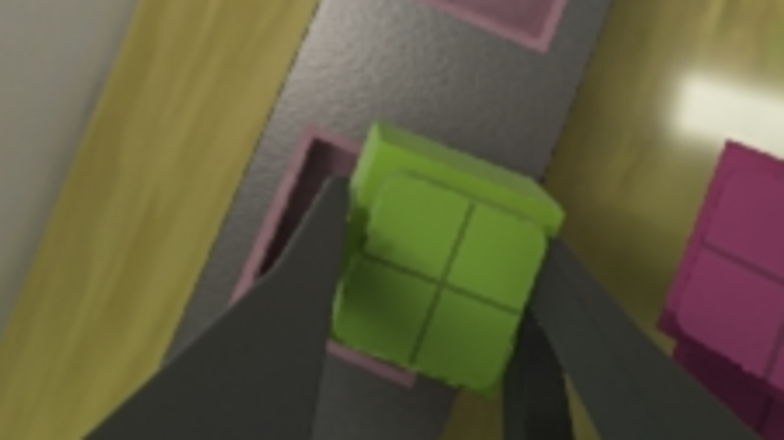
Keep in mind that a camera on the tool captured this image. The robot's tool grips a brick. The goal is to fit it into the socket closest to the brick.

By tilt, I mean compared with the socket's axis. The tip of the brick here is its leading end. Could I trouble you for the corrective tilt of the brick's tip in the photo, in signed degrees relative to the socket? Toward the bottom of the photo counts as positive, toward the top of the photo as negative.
+6°
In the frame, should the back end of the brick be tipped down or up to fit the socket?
up
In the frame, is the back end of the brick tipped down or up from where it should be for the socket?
down
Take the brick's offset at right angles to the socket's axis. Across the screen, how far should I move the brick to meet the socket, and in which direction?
12 mm to the left
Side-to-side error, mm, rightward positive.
12 mm
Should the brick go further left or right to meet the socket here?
left
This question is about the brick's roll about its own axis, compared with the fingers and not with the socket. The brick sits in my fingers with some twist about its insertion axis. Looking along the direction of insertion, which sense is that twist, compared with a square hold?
Clockwise
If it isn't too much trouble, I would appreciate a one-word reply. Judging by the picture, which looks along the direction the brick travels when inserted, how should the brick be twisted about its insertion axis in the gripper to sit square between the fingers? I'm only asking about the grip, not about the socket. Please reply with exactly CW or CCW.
CCW
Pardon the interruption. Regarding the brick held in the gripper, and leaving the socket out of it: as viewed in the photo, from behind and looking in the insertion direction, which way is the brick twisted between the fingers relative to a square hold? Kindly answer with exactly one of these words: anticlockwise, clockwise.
clockwise
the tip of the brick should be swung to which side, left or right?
right
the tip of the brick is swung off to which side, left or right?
left
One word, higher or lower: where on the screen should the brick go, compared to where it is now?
lower
